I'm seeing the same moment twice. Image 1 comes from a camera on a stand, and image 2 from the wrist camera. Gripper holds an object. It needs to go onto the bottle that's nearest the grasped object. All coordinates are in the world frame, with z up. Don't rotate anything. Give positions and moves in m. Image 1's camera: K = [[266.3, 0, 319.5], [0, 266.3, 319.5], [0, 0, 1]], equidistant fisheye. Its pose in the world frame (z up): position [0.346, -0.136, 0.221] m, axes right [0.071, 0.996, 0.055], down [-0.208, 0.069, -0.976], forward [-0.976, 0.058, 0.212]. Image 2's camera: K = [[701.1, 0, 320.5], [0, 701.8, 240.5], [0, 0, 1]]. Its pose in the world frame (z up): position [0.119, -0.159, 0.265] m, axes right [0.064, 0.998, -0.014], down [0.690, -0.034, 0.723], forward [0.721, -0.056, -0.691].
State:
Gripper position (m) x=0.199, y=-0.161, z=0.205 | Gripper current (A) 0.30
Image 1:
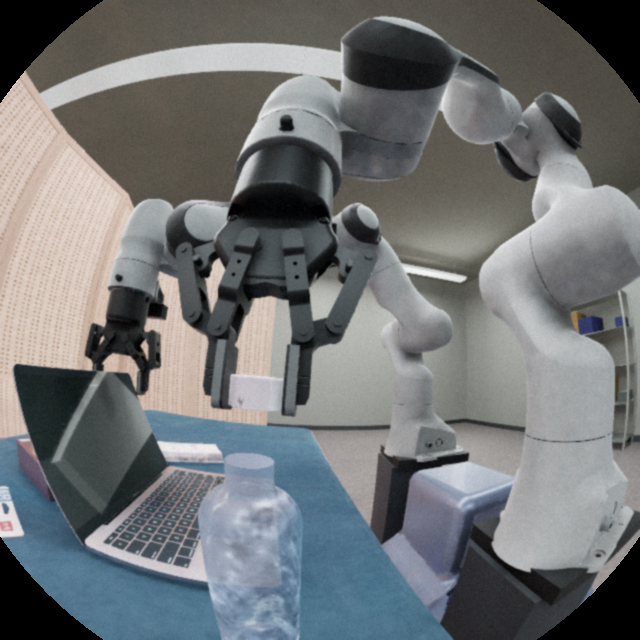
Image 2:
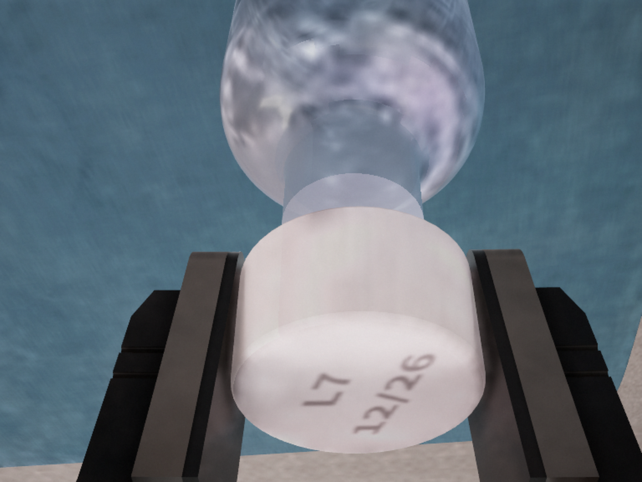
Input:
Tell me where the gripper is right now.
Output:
x=0.199, y=-0.161, z=0.205

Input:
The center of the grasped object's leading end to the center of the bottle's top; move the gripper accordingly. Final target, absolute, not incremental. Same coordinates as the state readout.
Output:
x=0.215, y=-0.161, z=0.178

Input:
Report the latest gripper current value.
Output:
0.30 A

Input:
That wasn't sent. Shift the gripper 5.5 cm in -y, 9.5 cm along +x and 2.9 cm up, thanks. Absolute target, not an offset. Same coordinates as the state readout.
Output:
x=0.294, y=-0.216, z=0.234
